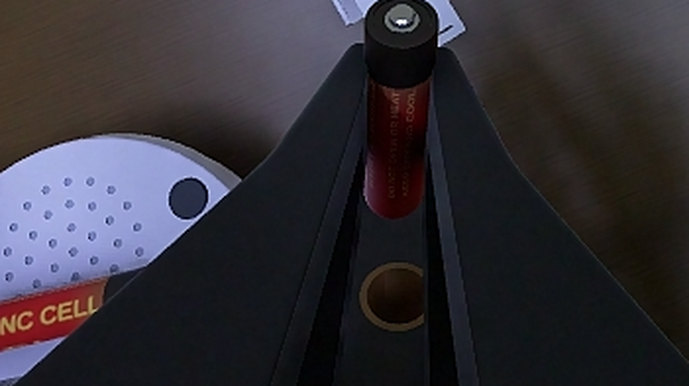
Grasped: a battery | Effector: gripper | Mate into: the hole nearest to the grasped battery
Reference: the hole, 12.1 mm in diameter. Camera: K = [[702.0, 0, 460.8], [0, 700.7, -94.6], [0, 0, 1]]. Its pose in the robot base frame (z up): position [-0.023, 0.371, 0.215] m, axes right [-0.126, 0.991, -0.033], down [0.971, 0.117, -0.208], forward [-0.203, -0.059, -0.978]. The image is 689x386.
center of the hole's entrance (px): (398, 294)
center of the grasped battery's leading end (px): (394, 192)
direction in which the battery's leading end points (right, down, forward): [-0.08, 0.79, 0.61]
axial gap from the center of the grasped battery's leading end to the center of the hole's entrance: 28 mm
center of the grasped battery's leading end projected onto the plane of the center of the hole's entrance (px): (386, 308)
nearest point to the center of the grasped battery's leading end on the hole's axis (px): (406, 180)
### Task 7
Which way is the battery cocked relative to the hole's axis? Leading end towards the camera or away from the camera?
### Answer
away
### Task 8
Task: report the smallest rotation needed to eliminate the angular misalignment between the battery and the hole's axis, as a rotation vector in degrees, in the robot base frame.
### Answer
[1, -15, 1]
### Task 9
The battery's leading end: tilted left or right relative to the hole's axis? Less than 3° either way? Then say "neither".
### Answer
neither
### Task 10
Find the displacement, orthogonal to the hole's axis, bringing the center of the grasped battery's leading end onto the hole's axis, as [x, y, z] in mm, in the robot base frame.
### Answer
[-1.8, 1.7, -2.7]
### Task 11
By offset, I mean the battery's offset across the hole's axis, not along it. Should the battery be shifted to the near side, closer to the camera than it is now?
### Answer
No
